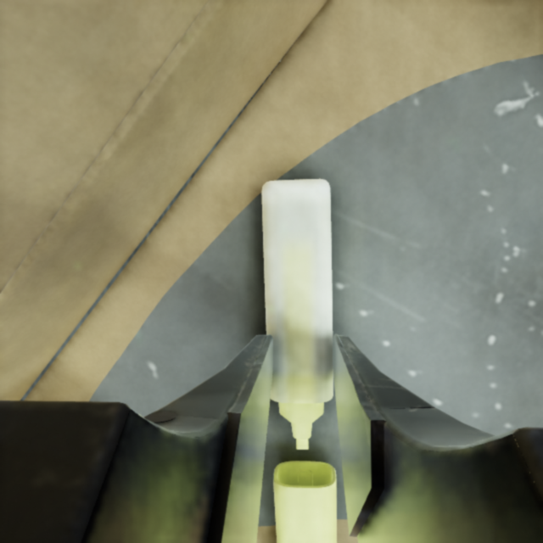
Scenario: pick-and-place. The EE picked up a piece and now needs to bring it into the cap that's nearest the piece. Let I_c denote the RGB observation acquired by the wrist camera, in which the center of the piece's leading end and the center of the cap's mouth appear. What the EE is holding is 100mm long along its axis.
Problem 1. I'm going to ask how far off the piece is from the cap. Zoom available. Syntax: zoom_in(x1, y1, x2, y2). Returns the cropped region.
zoom_in(210, 360, 380, 530)
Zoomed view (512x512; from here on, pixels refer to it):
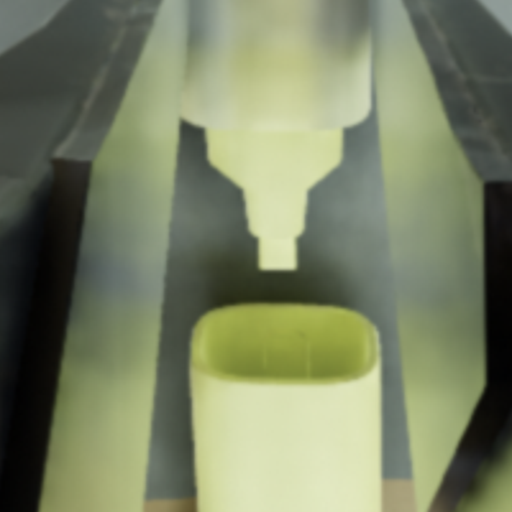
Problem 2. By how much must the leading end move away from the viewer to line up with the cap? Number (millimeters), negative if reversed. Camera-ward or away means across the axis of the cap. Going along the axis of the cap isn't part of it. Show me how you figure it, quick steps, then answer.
Leading end at (277, 267), cap at (284, 342)
Gap along the axis ≈ 9.4 mm
Pushed straight in, it lands at (279, 334)
Its miss has a component of 8.4 px away from the viewer
Scale that way ≈ 5.11 px/mm
Offset = 8.4 / 5.11 = 1.6 mm
Answer: -1.6
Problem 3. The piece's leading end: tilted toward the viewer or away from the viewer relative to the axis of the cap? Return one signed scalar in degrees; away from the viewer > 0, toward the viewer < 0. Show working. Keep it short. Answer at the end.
If it were straight, the piece would be seen about 57° from end-on
It's seen about 56° from end-on
Its tail end leans 57 - 56 = 1° toward the viewer, so its leading end points away from the viewer
Answer: 1
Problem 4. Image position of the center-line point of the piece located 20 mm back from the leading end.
(273, 121)
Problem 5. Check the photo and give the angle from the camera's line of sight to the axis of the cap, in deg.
54
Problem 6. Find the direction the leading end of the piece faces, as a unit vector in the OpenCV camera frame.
[0.04, 0.98, 0.20]
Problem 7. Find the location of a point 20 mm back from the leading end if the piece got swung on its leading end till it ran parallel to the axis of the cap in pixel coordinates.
(272, 120)
